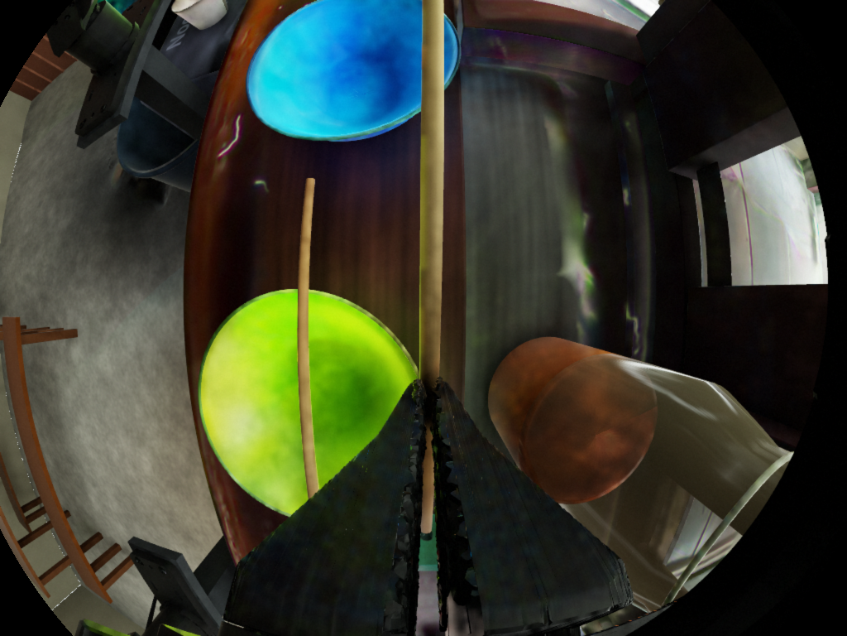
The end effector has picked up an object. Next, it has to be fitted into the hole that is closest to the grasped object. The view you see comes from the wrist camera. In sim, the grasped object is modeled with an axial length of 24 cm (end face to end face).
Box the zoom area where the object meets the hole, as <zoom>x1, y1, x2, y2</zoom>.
<zoom>380, 490, 480, 590</zoom>
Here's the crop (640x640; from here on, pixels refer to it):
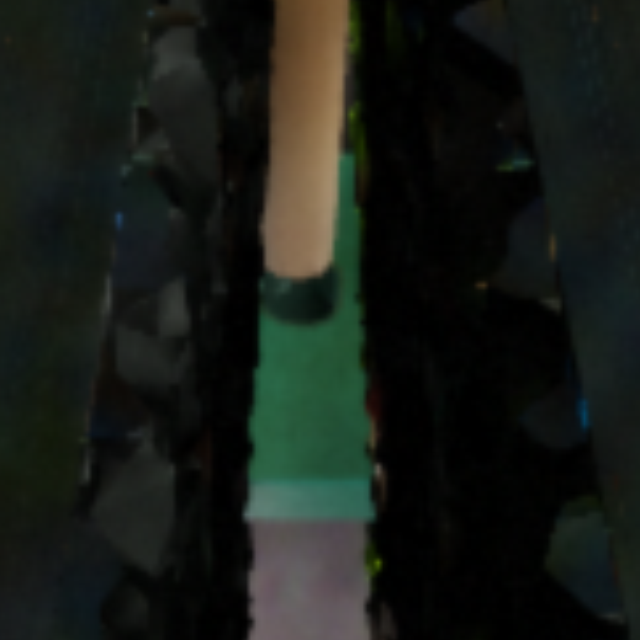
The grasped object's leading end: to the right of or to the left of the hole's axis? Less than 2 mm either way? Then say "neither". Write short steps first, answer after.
Leading end at [296, 245], hole at [300, 289]
Gap along the axis ≈ 21.1 mm
Pushed straight in, it lands at [294, 324]
Its miss has a component of 5.1 px left
Scale that way ≈ 10.55 px/mm
Offset = 5.1 / 10.55 = 0.5 mm
Answer: neither
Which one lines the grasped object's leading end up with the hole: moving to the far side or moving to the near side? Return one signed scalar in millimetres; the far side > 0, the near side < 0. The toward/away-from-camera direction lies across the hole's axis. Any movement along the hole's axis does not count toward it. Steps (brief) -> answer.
Leading end at [296, 245], hole at [300, 289]
Gap along the axis ≈ 21.1 mm
Pushed straight in, it lands at [294, 324]
Its miss has a component of 35.7 px to the near side
Scale that way ≈ 9.22 px/mm
Offset = 35.7 / 9.22 = 3.9 mm
Answer: 3.9
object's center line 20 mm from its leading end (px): [298, 156]
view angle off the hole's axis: 21°
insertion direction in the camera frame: [0.00, 0.86, 0.51]
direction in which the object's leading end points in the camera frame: [0.00, 0.86, 0.52]
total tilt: 0°
